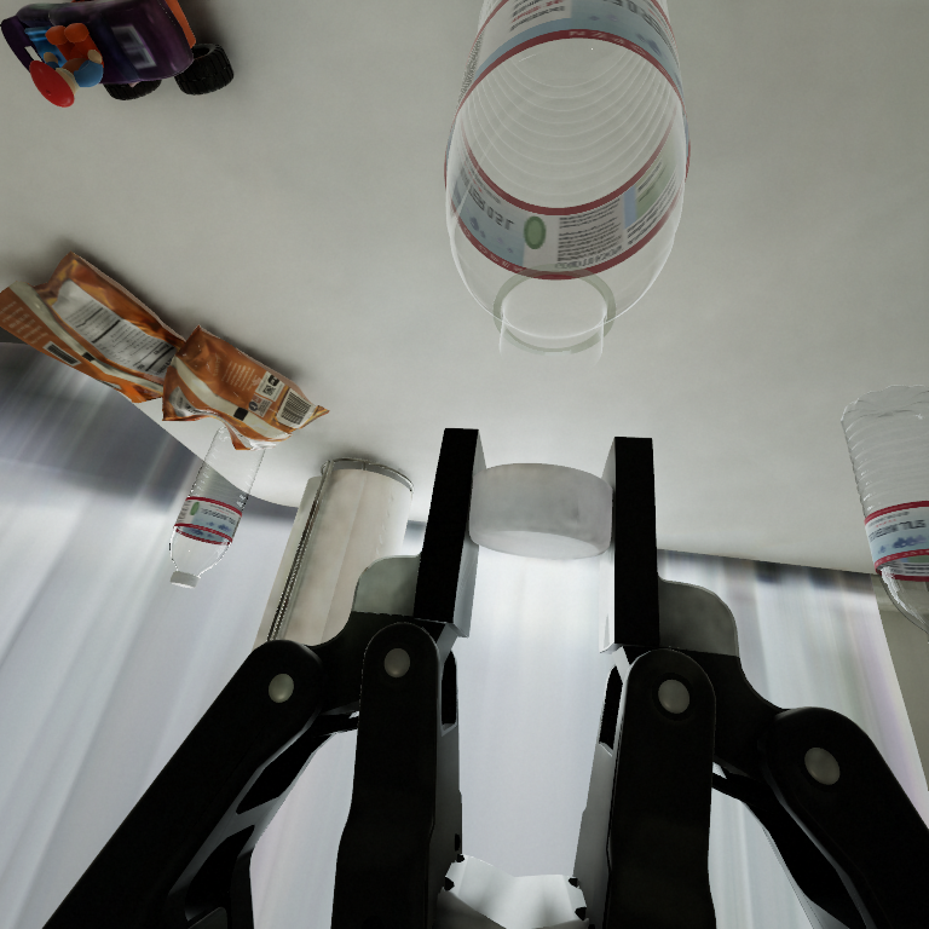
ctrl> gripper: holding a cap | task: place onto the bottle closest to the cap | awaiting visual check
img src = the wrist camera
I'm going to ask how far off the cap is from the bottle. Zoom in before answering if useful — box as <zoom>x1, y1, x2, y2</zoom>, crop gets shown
<zoom>350, 240, 670, 560</zoom>
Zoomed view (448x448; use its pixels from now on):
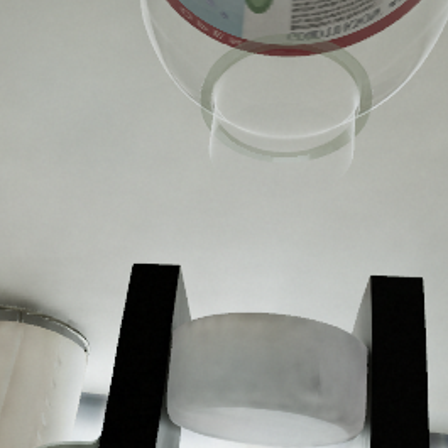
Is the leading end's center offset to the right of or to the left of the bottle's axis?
right
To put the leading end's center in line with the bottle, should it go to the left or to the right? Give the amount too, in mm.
left, 0.6 mm
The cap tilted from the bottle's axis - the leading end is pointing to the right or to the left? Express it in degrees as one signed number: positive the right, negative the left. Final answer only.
-1
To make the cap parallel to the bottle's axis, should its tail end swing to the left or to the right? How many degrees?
left, 1°
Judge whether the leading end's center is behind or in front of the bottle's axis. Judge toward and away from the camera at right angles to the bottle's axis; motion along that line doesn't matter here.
behind
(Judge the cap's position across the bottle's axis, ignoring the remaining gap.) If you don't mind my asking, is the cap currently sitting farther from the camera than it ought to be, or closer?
farther
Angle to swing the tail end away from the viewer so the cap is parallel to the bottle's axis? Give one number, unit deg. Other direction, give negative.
-5
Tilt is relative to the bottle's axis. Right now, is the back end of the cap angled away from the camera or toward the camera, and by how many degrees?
Away from the camera, 5 degrees
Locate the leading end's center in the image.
(266, 348)
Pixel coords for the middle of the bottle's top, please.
(279, 154)
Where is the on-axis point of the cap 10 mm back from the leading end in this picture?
(261, 416)
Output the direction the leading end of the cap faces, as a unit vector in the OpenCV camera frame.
[0.13, -0.92, 0.36]
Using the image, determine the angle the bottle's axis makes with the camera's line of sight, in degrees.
49°
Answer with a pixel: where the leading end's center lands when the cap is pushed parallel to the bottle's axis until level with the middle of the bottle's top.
(281, 178)
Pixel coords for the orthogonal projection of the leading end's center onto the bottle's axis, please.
(263, 331)
